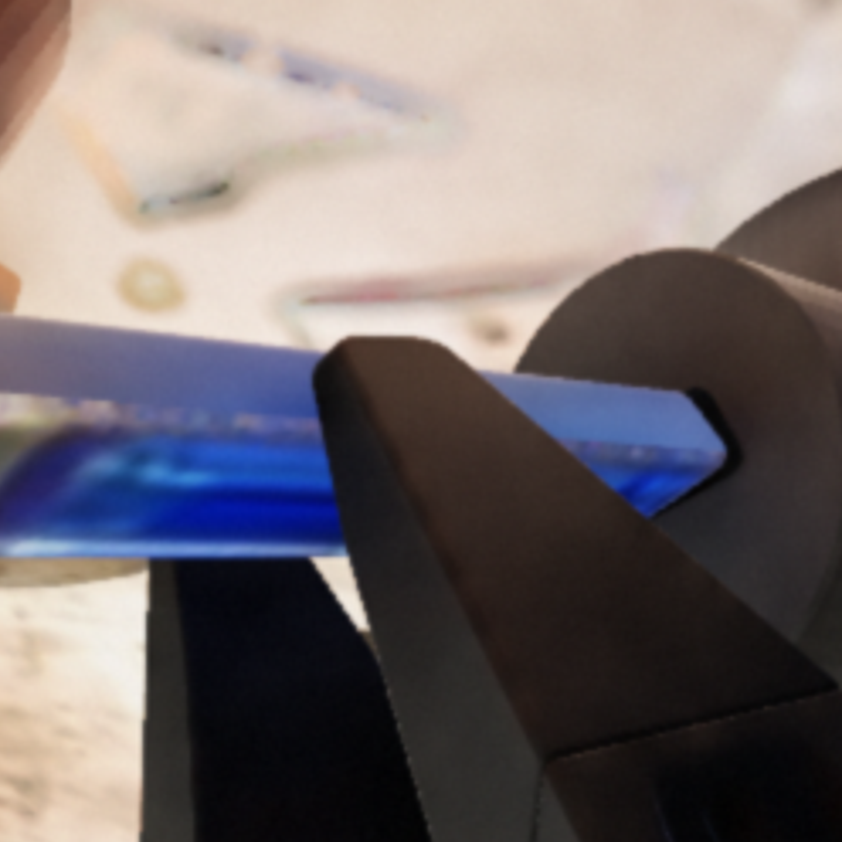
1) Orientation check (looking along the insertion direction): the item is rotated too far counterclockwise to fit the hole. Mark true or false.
True
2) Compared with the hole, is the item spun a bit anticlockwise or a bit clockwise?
anticlockwise
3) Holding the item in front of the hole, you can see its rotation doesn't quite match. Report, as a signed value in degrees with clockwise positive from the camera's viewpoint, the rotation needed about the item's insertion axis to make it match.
+4 degrees
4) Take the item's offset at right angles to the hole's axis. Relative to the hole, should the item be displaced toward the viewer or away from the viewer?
Away from the viewer
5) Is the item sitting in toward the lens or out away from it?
in
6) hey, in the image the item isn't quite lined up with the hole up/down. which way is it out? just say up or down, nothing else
down
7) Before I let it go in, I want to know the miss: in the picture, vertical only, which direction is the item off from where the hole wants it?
Down
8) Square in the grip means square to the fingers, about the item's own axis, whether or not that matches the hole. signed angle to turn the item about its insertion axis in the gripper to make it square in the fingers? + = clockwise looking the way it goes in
+2°
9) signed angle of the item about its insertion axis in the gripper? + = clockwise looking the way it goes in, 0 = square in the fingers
-2°
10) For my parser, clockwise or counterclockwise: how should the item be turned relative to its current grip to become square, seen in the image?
clockwise
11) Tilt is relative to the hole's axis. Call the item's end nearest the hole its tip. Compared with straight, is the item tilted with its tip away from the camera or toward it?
It's tilted with its tip away from the camera.
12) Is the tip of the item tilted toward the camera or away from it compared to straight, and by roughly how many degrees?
Away from the camera, 2°
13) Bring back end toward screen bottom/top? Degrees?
Toward screen top, 5°
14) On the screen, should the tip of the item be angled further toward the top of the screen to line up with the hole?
No
